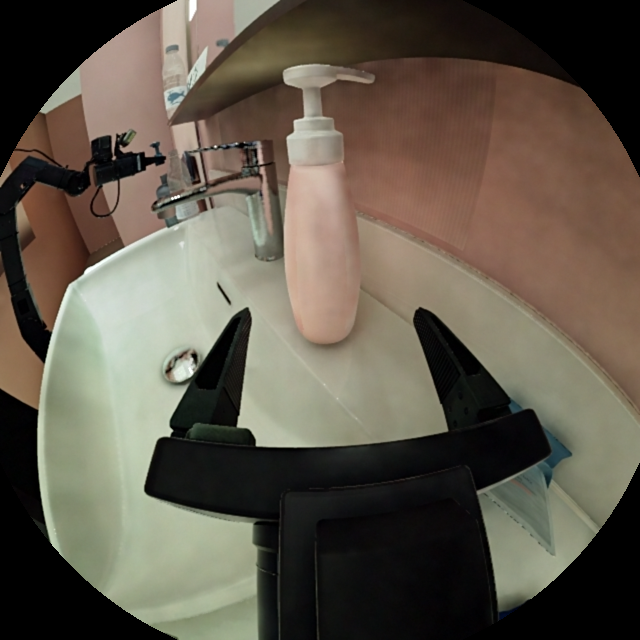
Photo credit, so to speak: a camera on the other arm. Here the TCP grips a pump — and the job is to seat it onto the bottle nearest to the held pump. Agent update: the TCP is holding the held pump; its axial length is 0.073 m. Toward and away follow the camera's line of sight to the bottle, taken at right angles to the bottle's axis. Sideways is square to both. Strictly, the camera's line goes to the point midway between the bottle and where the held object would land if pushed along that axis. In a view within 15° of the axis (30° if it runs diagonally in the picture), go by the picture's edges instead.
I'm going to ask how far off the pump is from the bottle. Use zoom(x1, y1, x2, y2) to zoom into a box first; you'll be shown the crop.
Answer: zoom(100, 100, 200, 200)
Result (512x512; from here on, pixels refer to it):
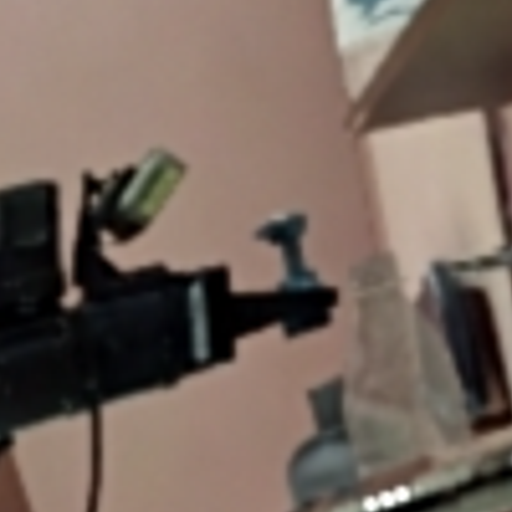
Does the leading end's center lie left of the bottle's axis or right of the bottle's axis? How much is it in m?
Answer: Unclear from this view: probably between 0.0120 m left and 0.0000 m. A closer look or another angle would help.
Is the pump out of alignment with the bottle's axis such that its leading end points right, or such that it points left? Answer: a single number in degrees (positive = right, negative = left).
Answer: 0
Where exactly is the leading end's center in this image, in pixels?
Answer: (309, 332)
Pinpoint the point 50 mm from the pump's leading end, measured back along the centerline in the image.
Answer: (291, 251)
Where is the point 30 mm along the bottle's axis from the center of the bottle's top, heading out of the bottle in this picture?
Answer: (313, 334)
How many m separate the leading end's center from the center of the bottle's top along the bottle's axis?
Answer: Can't tell exactly from this far: about 0.0090 to 0.0870 m. A closer look would settle it.
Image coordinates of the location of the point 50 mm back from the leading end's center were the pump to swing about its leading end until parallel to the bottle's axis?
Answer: (291, 251)
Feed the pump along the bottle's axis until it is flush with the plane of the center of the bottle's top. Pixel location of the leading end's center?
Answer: (322, 383)
